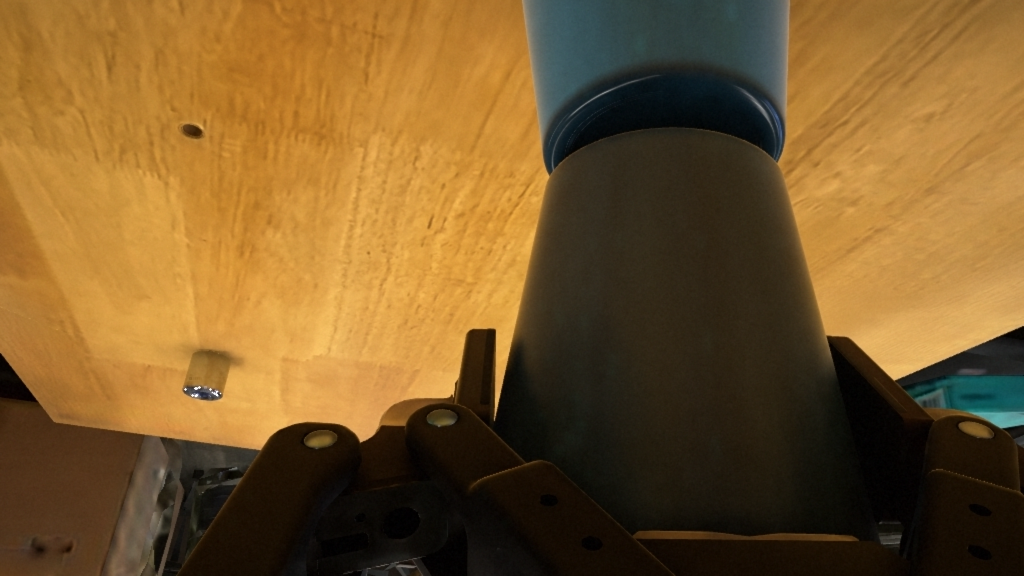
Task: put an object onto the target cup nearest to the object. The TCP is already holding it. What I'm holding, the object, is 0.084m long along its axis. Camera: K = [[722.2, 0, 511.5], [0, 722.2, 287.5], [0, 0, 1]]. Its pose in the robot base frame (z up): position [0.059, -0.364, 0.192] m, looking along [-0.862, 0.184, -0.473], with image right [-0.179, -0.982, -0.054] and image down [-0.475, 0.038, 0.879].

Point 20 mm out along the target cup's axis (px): x=665, y=233
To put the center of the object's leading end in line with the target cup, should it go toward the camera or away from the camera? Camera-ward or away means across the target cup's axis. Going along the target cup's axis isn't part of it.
Toward
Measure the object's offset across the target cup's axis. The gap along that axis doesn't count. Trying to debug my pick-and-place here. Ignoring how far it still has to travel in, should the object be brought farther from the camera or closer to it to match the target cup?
Closer
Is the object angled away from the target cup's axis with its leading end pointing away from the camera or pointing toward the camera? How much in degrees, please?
Toward, 6°
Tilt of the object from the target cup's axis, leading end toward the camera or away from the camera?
Toward
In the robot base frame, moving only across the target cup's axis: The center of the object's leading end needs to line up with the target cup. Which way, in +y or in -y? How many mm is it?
-y, 0.2 mm
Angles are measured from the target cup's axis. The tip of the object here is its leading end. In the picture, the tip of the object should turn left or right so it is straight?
left
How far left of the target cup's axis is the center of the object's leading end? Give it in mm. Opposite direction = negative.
0.4
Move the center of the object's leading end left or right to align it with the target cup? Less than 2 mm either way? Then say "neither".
neither
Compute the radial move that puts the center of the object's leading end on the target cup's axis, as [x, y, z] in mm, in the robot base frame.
[6.1, -0.2, 0.0]
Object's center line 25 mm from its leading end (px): x=662, y=287
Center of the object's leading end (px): x=660, y=190
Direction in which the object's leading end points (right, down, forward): [0.06, -0.93, 0.37]
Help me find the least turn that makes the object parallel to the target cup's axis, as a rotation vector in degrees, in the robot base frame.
[2, 6, 0]
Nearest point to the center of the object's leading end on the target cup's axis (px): x=661, y=174
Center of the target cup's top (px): x=661, y=161
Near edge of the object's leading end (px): x=656, y=123
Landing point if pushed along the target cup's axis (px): x=660, y=177
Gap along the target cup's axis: 3.9 mm
